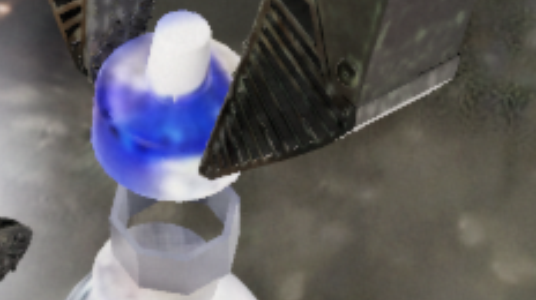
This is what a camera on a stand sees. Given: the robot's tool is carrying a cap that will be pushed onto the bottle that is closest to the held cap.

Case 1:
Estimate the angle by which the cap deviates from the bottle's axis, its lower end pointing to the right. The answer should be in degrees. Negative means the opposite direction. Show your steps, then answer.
Lower end at x=171, y=141
30 mm back along its center line: x=183, y=33
If it were straight, that would be at x=167, y=44
The difference has a component of 16.0 px to the right
At about 5.56 px/mm, that's 16.0 / 5.56 = 2.9 mm
Its top leans asin(2.9 / 30) = 6° that way, so its lower end points to the left
Answer: -6
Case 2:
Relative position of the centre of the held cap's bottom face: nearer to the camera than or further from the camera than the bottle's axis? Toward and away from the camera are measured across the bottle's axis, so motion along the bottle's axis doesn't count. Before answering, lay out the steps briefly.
Lower end at x=171, y=141, bottle at x=174, y=208
Gap along the axis ≈ 14.8 mm
Pushed straight on, it lands at x=173, y=186
Its miss has a component of 21.7 px further from the camera
Scale that way ≈ 4.36 px/mm
Offset = 21.7 / 4.36 = 5.0 mm
Answer: Further
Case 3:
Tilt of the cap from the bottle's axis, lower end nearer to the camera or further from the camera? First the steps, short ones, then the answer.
If it were straight, the cap would be seen about 35° from end-on
It's seen about 41° from end-on
Its top leans 41 - 35 = 6° further from the camera, so its lower end points nearer to the camera
Answer: Nearer
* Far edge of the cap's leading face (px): x=168, y=80
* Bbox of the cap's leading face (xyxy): [91, 80, 251, 203]
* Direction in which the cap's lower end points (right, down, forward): [-0.09, 0.63, 0.77]
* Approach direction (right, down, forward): [0.00, 0.56, 0.83]
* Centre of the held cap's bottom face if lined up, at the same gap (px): x=172, y=162
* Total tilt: 7°
